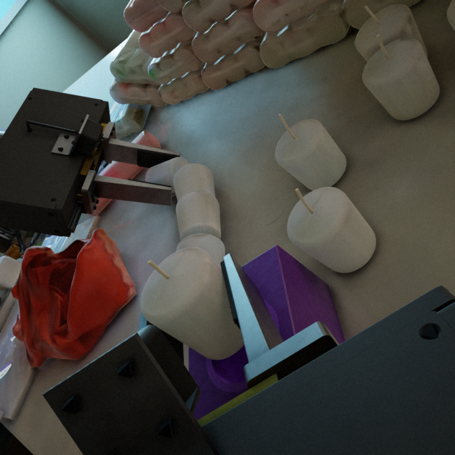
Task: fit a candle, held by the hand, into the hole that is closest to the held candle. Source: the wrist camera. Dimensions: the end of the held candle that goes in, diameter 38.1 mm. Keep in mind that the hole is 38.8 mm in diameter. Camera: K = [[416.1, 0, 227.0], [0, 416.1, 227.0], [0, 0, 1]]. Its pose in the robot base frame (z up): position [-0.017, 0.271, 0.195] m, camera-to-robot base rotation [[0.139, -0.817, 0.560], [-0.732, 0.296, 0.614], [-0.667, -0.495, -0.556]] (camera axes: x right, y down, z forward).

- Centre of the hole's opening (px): (240, 342)
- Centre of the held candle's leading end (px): (227, 328)
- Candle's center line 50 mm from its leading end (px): (159, 270)
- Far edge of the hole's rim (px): (217, 329)
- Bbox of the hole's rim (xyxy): [211, 304, 272, 383]
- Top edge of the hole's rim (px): (258, 305)
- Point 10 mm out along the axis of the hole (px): (226, 334)
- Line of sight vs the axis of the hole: 47°
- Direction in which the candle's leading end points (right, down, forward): [0.58, 0.61, 0.54]
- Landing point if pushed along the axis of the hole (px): (236, 332)

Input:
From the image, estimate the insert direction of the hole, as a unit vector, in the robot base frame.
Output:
[0.00, 0.00, -1.00]

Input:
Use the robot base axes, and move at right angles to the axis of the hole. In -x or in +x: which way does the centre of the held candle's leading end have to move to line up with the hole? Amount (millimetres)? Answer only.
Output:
-x, 5.3 mm

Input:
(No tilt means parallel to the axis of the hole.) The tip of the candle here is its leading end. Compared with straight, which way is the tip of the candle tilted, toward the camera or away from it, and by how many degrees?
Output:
Away from the camera, 2°

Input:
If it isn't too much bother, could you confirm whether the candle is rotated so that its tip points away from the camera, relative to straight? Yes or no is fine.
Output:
Yes

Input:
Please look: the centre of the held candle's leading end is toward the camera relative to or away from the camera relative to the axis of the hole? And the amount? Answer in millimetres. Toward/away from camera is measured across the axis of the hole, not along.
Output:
Away, 5.6 mm

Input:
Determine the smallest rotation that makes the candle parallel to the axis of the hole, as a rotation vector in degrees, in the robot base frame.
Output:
[-5, -7, 0]

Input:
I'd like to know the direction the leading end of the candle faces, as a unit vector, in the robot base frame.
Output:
[-0.12, 0.09, -0.99]

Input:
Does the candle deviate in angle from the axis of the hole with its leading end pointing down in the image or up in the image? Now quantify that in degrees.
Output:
Down, 9°
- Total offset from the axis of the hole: 6.4 mm
